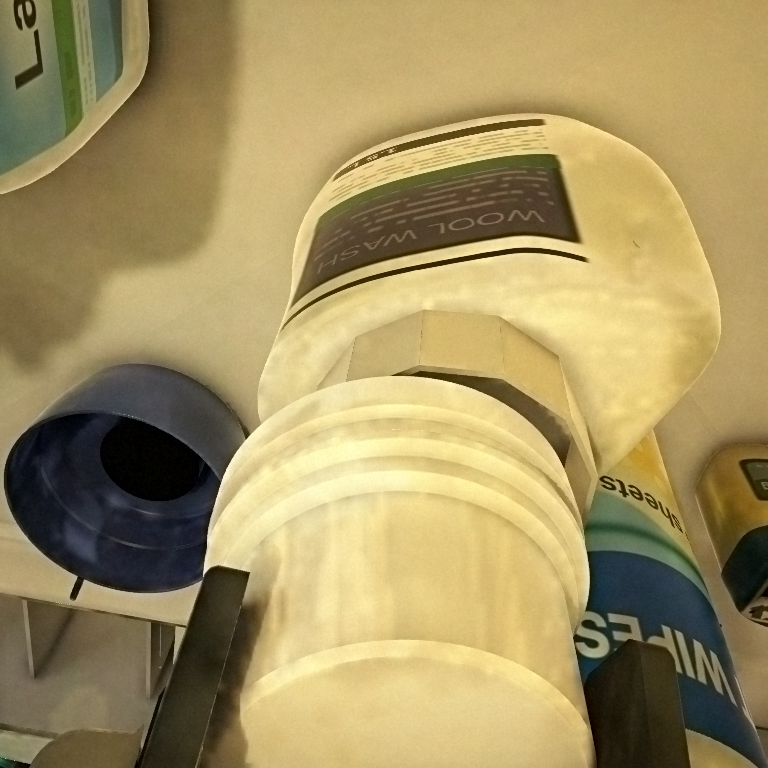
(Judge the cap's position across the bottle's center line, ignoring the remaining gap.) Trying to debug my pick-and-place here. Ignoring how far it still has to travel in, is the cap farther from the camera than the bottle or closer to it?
Farther
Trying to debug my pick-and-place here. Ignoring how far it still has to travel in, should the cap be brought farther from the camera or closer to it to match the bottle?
Closer
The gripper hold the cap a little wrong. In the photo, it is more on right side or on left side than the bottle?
Left side
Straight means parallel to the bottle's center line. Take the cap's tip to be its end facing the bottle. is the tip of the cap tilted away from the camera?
yes
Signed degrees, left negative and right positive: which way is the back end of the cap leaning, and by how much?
+4°
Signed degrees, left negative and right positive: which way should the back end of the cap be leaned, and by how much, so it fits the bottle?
-4°
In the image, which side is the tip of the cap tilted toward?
Left
